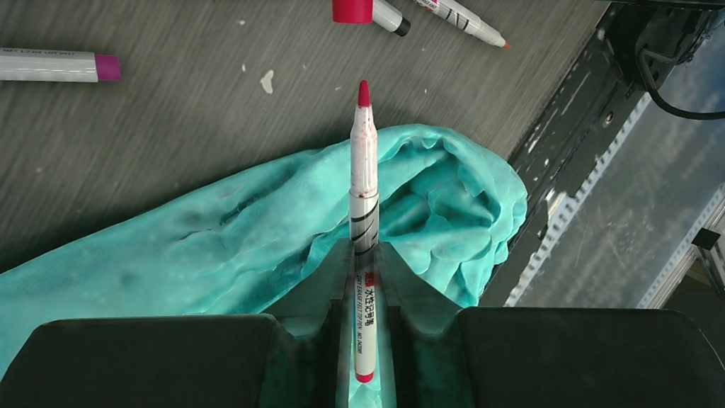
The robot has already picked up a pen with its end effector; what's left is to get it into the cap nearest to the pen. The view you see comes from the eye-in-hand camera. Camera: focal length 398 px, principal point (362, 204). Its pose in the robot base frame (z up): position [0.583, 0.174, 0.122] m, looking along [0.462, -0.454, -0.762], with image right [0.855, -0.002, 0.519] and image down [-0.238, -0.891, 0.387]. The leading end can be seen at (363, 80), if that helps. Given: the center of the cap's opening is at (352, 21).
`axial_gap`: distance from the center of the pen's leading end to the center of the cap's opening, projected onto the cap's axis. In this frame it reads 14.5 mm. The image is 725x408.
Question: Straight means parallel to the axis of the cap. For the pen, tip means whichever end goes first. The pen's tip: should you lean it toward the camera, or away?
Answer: away
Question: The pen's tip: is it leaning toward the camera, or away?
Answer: toward
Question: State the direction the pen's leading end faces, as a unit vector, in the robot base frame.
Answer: [-0.05, 0.99, 0.09]
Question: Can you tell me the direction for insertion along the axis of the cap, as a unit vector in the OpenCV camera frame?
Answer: [0.02, -0.88, -0.48]
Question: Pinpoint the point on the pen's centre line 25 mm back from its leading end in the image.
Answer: (363, 160)
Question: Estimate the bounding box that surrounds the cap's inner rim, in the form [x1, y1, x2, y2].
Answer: [335, 20, 369, 23]
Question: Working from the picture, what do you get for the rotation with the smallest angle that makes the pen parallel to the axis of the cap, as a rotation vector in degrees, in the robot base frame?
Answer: [-3, 0, -3]
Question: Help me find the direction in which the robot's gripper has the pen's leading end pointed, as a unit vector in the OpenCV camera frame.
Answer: [0.00, -0.84, -0.54]
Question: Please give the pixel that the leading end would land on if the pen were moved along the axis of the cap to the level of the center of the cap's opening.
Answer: (364, 23)
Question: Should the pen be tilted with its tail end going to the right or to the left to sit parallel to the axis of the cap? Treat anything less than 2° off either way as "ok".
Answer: ok
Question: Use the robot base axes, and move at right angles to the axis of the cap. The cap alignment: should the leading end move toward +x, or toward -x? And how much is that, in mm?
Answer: 1 mm -x
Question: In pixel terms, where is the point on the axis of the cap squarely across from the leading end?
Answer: (352, 76)
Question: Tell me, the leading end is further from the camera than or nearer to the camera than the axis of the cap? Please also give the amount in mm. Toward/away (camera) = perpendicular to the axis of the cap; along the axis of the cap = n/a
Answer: Can't tell exactly from this view: somewhere between 16 mm nearer and 2 mm nearer. I'd look again from closer, or from another side.
